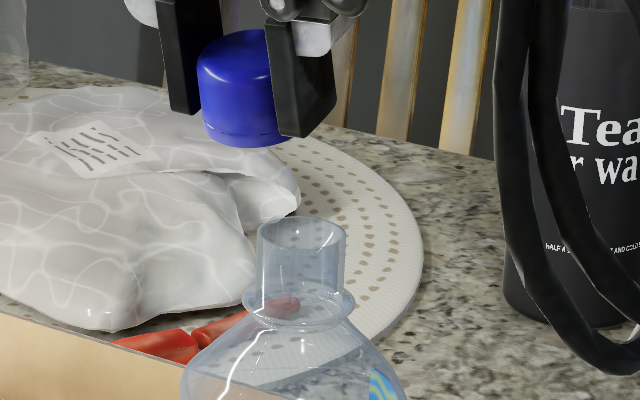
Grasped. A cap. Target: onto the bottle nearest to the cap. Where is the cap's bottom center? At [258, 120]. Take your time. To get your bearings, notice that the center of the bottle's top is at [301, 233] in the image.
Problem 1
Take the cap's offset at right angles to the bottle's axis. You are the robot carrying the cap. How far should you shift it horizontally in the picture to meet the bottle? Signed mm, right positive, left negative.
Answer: +13.4 mm
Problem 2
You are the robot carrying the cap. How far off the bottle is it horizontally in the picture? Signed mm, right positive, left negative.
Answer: -13.4 mm
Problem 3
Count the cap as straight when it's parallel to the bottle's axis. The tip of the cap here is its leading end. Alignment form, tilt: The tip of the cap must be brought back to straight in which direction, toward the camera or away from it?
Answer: The tip must be brought back 10° toward the camera.
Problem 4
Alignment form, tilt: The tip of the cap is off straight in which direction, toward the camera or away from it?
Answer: The tip is off straight by 10° away from the camera.
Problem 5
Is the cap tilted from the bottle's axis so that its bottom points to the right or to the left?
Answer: right
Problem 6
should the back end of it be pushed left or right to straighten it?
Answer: right
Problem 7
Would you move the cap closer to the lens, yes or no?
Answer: Yes
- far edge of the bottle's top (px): [301, 216]
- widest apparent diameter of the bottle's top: 89 px
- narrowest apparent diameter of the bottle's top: 34 px
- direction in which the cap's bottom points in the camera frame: [0.10, 0.84, 0.53]
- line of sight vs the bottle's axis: 67°
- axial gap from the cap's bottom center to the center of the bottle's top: 32.1 mm
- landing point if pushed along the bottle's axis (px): [254, 226]
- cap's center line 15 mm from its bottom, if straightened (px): [260, 69]
